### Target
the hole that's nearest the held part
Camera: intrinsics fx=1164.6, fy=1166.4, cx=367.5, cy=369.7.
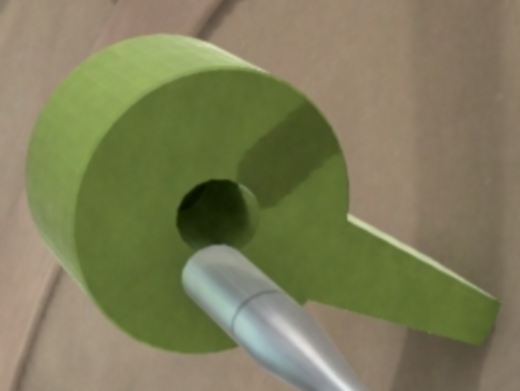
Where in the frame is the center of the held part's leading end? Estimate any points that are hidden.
(213, 273)

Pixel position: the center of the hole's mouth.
(219, 217)

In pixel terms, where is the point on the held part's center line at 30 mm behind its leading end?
(292, 344)

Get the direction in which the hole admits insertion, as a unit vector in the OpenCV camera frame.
[-0.49, -0.41, 0.77]

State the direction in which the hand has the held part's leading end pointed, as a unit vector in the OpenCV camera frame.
[-0.58, -0.50, 0.65]

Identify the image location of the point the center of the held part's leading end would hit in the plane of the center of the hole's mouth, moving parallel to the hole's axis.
(189, 251)

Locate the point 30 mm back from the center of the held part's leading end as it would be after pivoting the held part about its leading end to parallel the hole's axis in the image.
(276, 329)

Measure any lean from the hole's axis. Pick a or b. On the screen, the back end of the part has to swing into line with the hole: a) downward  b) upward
b

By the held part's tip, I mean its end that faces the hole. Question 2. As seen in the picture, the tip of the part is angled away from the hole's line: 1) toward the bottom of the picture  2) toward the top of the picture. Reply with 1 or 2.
2

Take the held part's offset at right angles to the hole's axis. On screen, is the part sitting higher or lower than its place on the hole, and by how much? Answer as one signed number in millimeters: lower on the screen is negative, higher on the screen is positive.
-6.3 mm

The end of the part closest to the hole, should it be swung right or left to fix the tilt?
It should be swung right.

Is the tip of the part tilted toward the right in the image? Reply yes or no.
no
